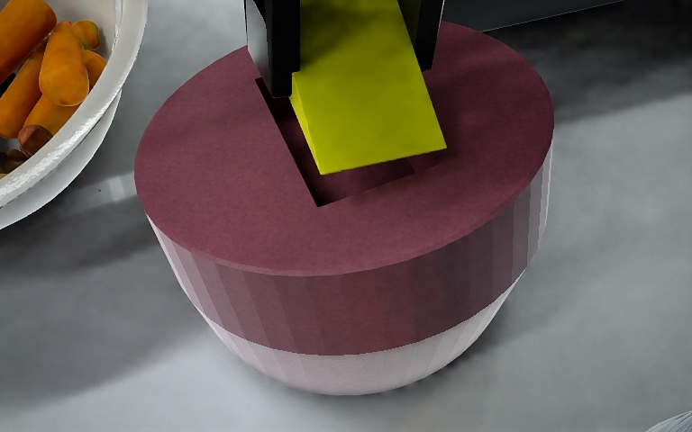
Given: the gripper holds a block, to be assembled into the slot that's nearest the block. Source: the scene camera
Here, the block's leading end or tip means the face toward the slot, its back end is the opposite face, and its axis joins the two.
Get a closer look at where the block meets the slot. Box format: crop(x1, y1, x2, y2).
crop(180, 0, 550, 370)
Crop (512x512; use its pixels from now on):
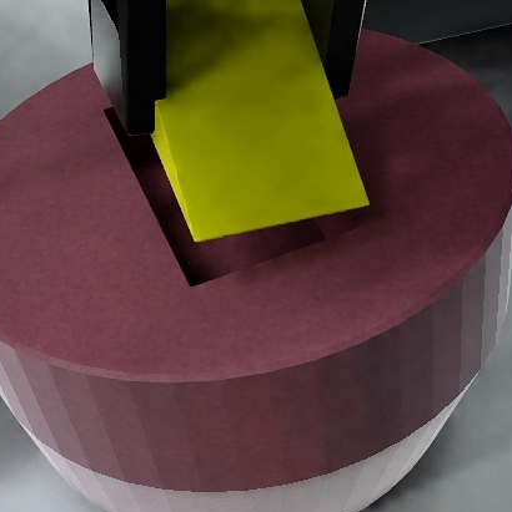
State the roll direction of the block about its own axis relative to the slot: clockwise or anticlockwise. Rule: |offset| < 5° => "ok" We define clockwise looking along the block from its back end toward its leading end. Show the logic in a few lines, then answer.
Across its leading end, its midline runs from [143, 121] to [303, 93]
Matched to the slot, that would run from [144, 122] to [302, 91]
So it's rolled about 2° clockwise
Answer: ok
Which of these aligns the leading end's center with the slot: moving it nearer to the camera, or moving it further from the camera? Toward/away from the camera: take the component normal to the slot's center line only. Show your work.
Leading end at [225, 106], slot at [218, 161]
Gap along the axis ≈ 12.7 mm
Pushed straight in, it lands at [235, 164]
Its miss has a component of 6.0 px nearer to the camera
Scale that way ≈ 3.08 px/mm
Offset = 6.0 / 3.08 = 1.9 mm
Answer: Further
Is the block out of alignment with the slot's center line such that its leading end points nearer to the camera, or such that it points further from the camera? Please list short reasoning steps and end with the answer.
If it were straight, the block would be seen about 58° from end-on
It's seen about 51° from end-on
Its back end leans 58 - 51 = 7° nearer to the camera, so its leading end points further from the camera
Answer: Further
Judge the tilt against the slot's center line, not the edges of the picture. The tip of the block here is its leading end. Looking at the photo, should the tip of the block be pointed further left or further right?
It should be pointed further right.
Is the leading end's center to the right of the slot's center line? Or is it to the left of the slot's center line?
Right
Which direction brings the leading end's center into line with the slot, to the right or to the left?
Left
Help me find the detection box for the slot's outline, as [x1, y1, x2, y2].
[102, 66, 362, 287]
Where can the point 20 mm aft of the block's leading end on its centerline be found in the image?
[230, 8]
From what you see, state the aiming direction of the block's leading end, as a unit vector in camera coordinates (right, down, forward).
[-0.04, 0.64, 0.77]
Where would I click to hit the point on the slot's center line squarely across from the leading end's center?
[207, 104]
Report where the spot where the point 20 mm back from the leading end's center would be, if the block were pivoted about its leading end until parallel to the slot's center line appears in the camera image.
[207, 2]
